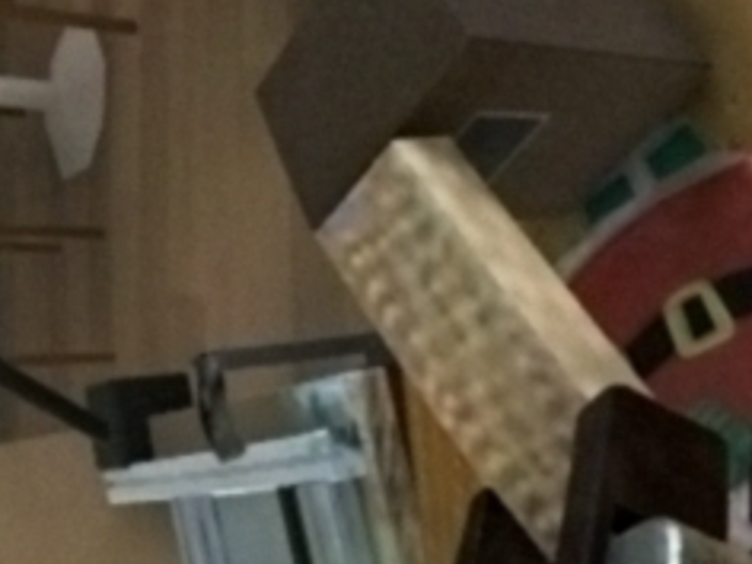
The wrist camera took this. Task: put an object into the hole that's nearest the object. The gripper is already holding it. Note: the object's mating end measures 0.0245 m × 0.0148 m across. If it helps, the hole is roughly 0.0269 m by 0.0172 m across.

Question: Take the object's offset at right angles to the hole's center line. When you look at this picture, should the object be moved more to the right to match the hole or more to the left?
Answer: right
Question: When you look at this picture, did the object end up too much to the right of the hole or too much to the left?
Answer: left
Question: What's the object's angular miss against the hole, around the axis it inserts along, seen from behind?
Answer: 4.8 degrees clockwise
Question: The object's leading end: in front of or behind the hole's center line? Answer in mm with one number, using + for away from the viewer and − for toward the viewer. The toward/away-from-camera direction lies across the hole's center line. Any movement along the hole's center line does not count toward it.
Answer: -15.2
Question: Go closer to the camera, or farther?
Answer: Farther.
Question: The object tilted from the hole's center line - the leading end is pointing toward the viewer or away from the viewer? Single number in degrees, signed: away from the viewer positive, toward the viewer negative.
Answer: -5.5
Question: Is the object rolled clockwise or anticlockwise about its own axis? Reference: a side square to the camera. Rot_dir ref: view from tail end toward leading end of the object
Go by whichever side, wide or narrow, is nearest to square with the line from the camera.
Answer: anticlockwise
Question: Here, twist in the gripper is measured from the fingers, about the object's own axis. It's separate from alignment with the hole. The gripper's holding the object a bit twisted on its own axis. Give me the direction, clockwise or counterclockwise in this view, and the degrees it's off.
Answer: Clockwise, 5.9°
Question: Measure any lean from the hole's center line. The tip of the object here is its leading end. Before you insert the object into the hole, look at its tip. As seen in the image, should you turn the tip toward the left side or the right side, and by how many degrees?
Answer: The right side, 8.7 degrees
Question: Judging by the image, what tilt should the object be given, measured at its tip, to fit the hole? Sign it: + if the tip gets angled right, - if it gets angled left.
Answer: 8.7°
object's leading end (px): [380, 185]
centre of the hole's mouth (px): [469, 165]
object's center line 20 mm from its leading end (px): [448, 279]
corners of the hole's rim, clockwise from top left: [477, 115], [544, 118], [462, 207], [394, 209]
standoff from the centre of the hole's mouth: 3.3 mm
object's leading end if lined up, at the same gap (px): [477, 179]
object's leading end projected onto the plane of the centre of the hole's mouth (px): [372, 169]
